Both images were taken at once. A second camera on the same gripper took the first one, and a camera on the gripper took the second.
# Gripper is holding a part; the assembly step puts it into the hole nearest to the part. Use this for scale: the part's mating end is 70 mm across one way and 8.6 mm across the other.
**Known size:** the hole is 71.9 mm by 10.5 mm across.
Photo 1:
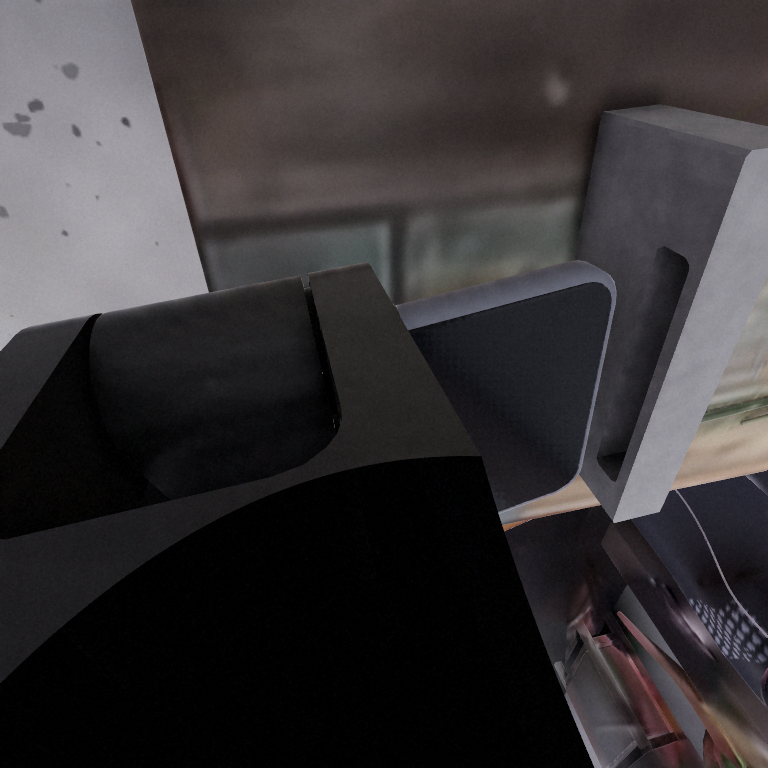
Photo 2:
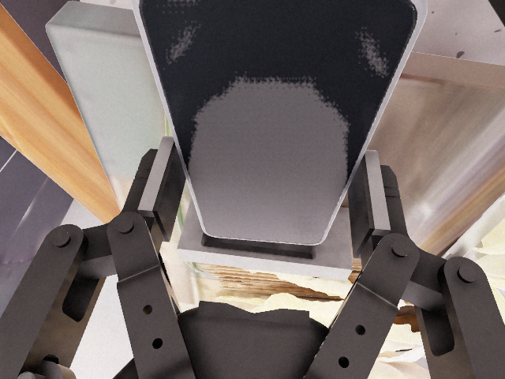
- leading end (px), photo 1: (589, 385)
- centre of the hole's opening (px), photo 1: (633, 381)
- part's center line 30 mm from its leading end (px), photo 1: (484, 418)
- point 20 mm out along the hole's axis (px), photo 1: (564, 395)
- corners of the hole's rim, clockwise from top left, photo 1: (659, 243), (692, 261), (615, 485), (595, 460)
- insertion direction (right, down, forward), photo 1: [0.97, -0.19, 0.13]
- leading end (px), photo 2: (262, 235)
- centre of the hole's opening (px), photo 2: (258, 245)
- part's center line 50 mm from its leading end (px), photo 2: (265, 193)
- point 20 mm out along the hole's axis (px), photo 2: (260, 229)
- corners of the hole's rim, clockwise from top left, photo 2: (203, 231), (316, 244), (315, 259), (200, 245)
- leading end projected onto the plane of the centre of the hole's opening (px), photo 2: (261, 246)
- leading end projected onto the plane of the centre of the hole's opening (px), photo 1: (636, 376)
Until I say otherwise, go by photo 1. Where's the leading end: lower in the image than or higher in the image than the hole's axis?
higher
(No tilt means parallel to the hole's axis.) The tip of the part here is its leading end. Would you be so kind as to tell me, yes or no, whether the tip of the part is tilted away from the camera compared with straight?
Yes
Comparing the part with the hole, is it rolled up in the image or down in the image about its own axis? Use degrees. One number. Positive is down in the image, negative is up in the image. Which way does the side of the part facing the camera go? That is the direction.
-1
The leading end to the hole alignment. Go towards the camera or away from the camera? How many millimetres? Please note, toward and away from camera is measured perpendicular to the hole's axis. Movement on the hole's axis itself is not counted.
away, 1.6 mm
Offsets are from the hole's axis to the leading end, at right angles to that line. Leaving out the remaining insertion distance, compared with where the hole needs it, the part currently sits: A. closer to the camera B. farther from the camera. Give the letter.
A
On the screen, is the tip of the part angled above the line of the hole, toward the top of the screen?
Yes
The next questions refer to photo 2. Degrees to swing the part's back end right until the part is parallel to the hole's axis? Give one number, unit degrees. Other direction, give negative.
+1
